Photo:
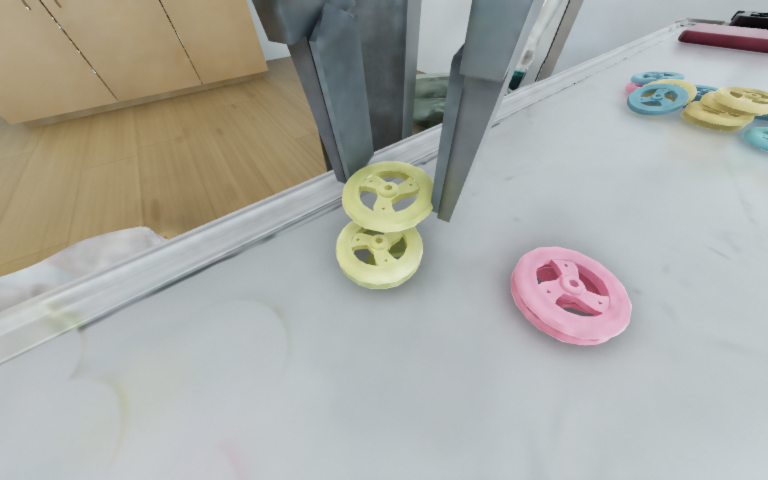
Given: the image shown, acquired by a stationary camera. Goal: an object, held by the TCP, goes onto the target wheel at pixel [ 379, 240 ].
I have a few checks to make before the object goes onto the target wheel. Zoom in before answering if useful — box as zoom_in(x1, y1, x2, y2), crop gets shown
zoom_in(290, 150, 470, 330)
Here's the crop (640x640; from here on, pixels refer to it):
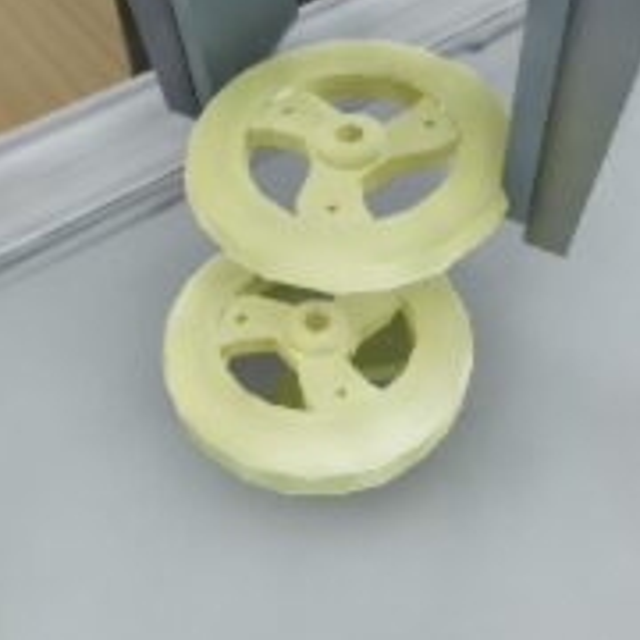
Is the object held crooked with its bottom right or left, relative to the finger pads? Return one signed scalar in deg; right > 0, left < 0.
2
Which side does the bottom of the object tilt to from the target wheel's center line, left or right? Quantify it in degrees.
3 deg right
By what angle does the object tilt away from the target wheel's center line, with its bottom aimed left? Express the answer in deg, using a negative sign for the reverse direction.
-3
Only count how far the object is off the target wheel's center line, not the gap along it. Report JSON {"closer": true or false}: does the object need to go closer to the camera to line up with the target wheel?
{"closer": true}
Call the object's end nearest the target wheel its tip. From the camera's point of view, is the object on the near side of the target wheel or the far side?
The far side.
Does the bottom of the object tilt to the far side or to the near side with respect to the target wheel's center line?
far side
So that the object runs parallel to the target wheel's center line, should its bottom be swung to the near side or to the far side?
near side
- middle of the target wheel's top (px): (317, 322)
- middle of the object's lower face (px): (351, 174)
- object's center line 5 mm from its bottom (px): (349, 134)
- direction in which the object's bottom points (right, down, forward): [0.06, 0.59, 0.81]
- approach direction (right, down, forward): [0.01, 0.65, 0.76]
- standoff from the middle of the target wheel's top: 11 mm
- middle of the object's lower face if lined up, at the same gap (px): (314, 241)
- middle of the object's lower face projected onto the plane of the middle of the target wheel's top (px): (351, 256)
